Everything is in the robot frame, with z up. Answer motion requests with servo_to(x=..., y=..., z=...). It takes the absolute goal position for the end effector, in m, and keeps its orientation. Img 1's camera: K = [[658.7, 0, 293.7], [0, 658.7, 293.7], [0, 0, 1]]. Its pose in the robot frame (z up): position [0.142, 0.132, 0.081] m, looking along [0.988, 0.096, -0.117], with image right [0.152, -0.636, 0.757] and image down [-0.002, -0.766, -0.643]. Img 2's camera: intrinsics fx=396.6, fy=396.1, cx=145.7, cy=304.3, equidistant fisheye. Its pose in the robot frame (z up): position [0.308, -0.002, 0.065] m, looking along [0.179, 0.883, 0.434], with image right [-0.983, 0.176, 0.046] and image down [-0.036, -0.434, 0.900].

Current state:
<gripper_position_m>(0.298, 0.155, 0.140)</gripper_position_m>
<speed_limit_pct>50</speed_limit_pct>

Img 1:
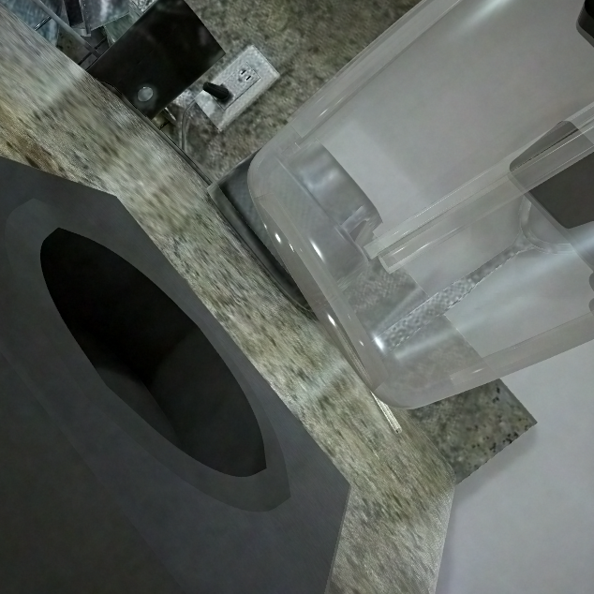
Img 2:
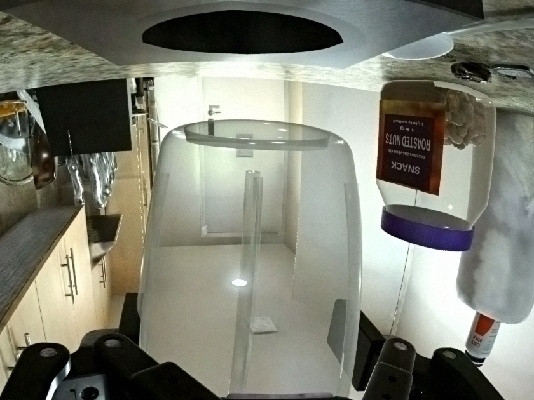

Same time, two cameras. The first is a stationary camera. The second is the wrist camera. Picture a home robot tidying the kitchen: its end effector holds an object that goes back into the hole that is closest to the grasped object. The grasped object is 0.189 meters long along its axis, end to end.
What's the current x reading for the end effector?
0.298
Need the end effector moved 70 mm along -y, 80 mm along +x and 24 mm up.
servo_to(x=0.378, y=0.085, z=0.164)
